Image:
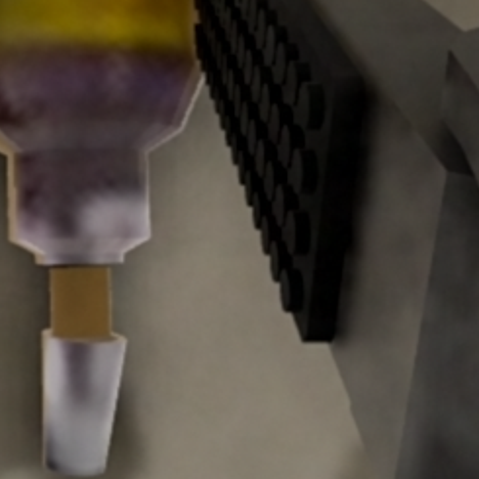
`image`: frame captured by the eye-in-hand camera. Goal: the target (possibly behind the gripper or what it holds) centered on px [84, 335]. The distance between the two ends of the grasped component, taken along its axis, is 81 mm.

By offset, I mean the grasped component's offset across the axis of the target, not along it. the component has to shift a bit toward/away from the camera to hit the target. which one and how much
away, 3.4 mm
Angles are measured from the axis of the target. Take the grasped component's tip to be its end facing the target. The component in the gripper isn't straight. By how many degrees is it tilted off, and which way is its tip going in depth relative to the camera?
4.2°, tip toward the camera
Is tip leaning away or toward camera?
toward
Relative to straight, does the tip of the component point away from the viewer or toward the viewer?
toward
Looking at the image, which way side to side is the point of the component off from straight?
Right
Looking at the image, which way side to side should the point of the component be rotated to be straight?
Left
